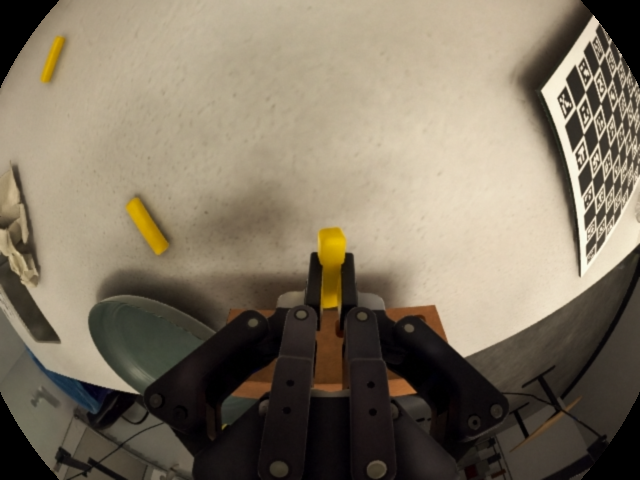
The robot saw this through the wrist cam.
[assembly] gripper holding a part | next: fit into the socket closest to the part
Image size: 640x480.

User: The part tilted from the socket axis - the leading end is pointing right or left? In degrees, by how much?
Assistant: Left, 0.7°
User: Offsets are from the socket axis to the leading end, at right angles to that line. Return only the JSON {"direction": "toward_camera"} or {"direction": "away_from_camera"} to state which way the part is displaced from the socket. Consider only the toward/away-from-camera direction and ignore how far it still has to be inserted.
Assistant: {"direction": "away_from_camera"}
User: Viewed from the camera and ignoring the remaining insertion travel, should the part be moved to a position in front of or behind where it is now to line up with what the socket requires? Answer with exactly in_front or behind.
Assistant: in_front
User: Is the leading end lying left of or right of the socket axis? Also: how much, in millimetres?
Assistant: Left, 12.8 mm
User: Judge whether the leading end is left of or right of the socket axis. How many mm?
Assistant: Left, 12.8 mm
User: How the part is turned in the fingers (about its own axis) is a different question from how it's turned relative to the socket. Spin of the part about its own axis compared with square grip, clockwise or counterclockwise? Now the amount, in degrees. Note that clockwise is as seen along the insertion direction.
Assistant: Counterclockwise, 14.1°
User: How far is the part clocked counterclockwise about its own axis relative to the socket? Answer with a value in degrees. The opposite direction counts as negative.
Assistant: 10.9
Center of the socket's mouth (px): (346, 328)
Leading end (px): (328, 301)
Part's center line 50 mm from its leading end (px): (331, 237)
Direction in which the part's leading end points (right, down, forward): [-0.01, 0.78, 0.63]
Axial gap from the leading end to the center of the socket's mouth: 20.4 mm
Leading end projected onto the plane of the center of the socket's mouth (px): (327, 319)
